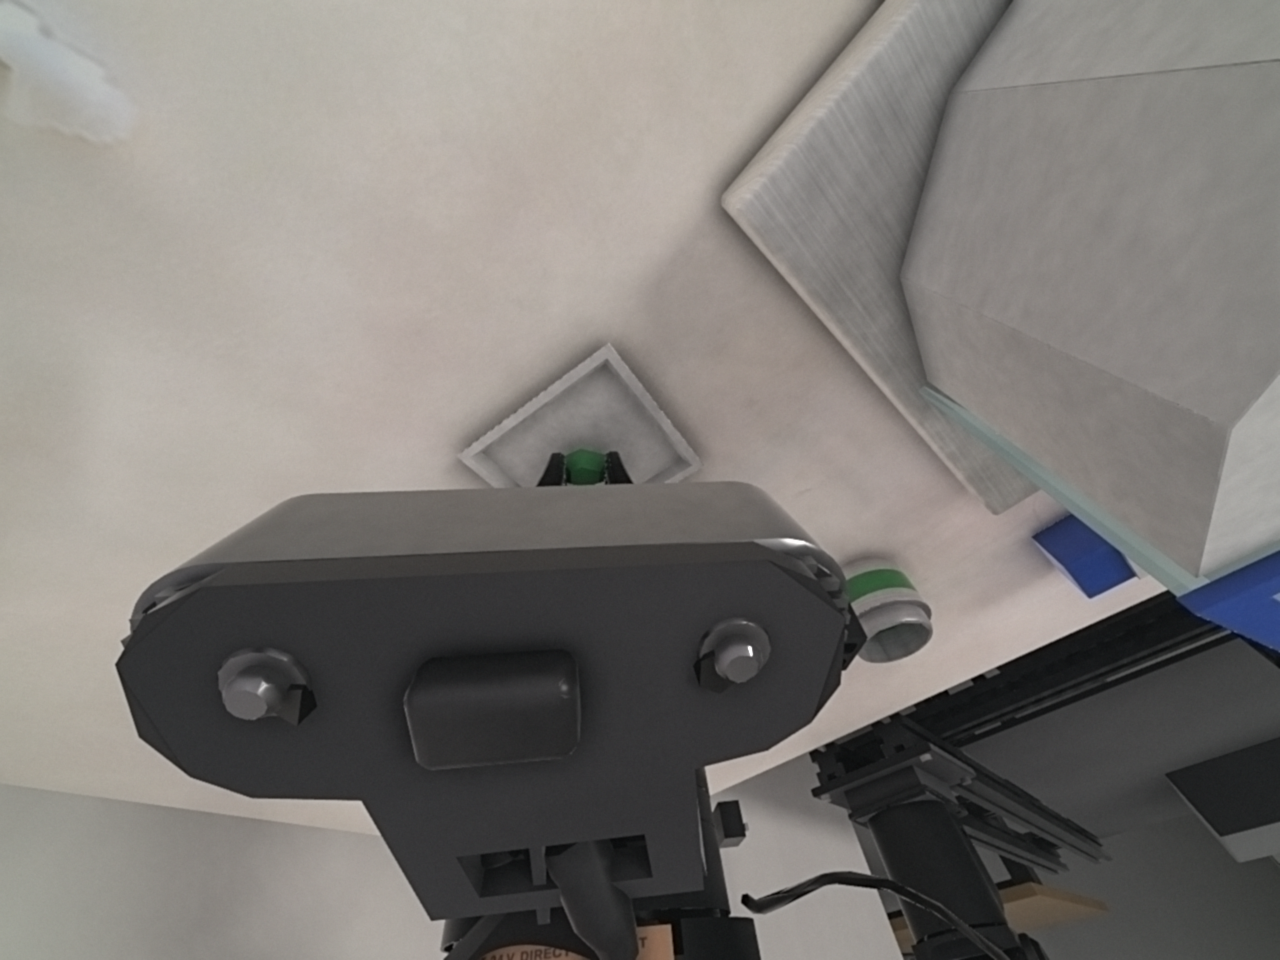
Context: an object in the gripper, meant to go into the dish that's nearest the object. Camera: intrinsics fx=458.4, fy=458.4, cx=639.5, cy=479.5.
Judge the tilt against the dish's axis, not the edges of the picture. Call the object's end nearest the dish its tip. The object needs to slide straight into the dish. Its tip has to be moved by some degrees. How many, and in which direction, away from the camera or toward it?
4.2 degrees, toward the camera.

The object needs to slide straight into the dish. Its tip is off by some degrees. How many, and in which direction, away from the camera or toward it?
4.2 degrees, away from the camera.

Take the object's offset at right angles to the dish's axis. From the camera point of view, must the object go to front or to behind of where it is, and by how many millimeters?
To behind, 3 mm

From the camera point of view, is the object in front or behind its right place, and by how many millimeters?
In front, 3 mm

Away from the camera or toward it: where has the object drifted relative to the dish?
Toward it
